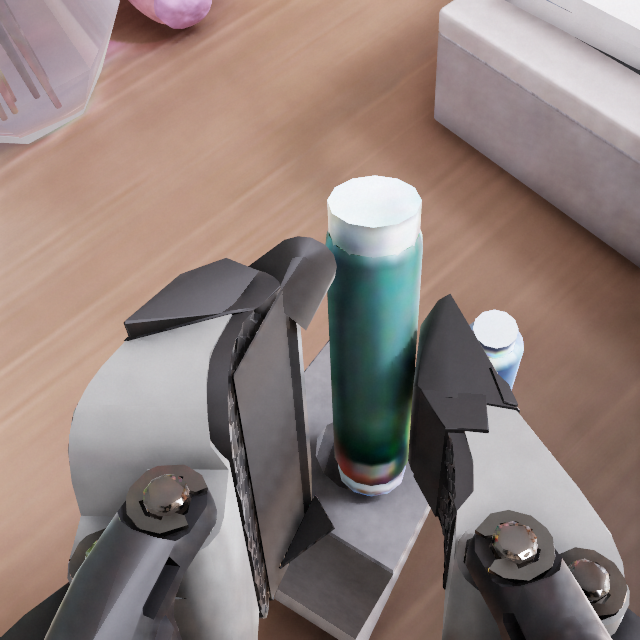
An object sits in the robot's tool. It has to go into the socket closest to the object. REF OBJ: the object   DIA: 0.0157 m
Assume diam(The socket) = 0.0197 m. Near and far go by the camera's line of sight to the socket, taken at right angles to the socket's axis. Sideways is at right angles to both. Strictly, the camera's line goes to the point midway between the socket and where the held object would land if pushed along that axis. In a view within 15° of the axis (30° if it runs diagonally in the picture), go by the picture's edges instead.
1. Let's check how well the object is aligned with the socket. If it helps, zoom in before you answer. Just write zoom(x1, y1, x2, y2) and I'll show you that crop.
zoom(280, 230, 630, 580)
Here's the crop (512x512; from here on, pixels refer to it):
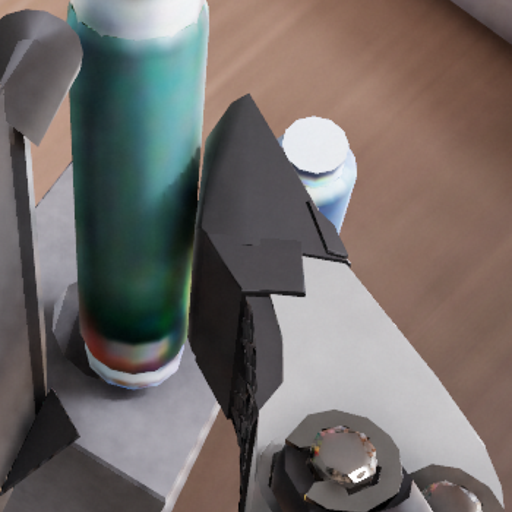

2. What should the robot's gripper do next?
Swing the object's back end 13 degrees right, pivoting on its leading end. Shift the object 3.6 mm left and 4.3 mm farther from the camera. Then guide it straight in.

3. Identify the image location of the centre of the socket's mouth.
(116, 327)

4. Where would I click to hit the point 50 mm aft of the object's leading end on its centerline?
(136, 83)

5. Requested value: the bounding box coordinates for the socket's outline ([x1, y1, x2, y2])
[53, 273, 178, 384]

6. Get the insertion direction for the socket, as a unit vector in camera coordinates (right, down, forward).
[-0.17, 0.66, 0.73]

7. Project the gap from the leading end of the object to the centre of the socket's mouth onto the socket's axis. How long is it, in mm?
3.2 mm

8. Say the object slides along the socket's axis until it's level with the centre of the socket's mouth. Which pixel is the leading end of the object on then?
(129, 359)

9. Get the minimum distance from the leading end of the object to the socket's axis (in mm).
5.6 mm
